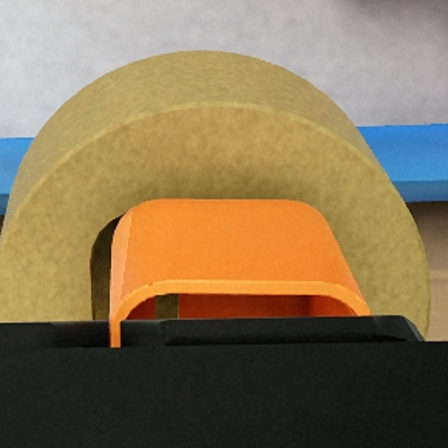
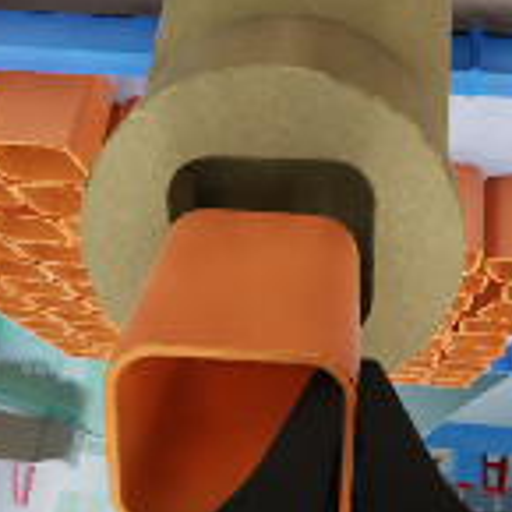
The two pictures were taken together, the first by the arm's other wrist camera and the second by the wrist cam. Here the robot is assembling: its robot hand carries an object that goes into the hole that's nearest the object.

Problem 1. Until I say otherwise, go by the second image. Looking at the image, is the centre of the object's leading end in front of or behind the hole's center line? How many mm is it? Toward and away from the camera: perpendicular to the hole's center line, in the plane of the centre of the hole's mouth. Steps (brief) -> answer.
The second image: leading end at (262, 290), hole at (272, 251)
The first image: leading end at (218, 297), hole at (208, 318)
Let g be the gap along the axis, d the offset away from the second image's camera, and s the offset to the right in the second image
s ≈ -0.3 mm
In the second image it looks 6.6 mm out along the axis: 0.53 g + 0.85 d = 6.6
In the first image it looks -2.7 mm out along the axis: 0.4 g - 0.86 d - 0.31 s = -2.7
Solving: g = 4.1 mm, d = 5.2 mm
Final answer: 5.2 mm behind
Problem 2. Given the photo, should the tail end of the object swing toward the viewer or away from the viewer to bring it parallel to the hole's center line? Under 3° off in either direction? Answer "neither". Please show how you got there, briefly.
If it were straight, the object would be seen about 34° from end-on
It's seen about 35° from end-on
Its tail end leans 35 - 34 = 1° away from the viewer, so its leading end points toward the viewer
Final answer: neither
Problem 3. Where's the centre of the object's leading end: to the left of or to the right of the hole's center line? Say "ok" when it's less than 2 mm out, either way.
ok
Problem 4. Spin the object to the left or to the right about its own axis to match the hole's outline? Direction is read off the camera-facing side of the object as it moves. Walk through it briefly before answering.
Across its leading end, its midline runs from (169, 284) to (354, 295)
Matched to the hole, that would run from (170, 287) to (354, 292)
So it's rolled about 2° to the right
Final answer: left
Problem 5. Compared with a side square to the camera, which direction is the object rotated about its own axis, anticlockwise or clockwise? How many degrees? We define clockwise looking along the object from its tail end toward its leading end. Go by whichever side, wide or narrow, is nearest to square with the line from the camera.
8° anticlockwise
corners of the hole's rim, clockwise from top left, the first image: (87, 212), (328, 204), (321, 418), (96, 423)
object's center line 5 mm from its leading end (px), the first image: (221, 310)
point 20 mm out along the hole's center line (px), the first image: (217, 376)
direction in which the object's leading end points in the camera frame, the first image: [0.05, -0.38, 0.93]
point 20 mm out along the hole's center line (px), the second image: (256, 322)
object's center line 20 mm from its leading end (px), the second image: (245, 370)
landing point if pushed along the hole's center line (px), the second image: (265, 276)
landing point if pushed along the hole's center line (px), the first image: (216, 287)
